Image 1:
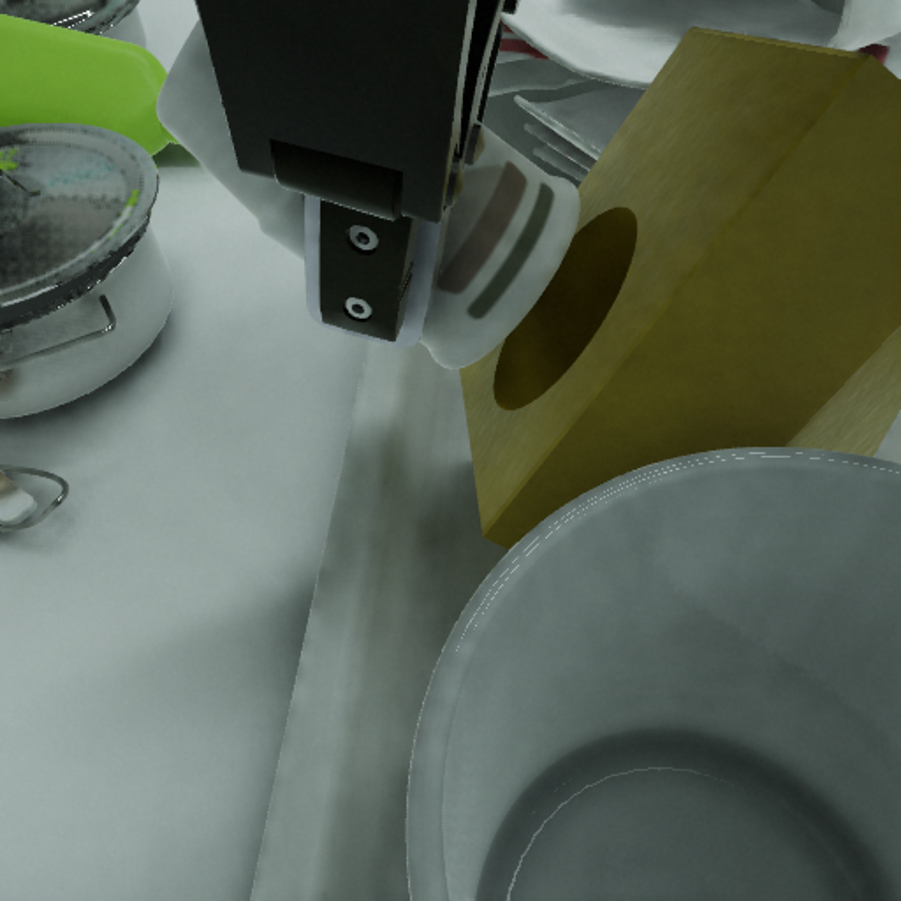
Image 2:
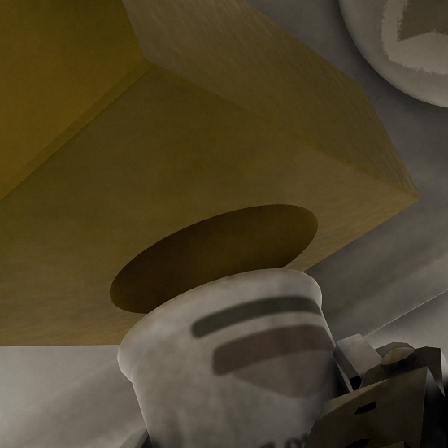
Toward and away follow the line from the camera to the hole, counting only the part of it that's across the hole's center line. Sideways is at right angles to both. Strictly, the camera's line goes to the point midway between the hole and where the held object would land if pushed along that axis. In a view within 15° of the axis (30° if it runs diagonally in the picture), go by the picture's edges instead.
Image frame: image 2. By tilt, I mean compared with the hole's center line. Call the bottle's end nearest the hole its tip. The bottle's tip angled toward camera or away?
away
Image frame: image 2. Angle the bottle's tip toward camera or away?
toward
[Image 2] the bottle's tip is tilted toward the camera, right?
no
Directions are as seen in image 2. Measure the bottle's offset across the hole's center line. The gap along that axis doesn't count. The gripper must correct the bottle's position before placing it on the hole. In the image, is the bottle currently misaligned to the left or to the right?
To the left
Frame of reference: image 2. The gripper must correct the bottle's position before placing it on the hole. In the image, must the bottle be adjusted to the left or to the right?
To the right
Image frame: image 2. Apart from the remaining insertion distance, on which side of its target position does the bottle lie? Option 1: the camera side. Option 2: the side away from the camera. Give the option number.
2
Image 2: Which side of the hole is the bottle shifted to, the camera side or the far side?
The far side, 4.3 mm.
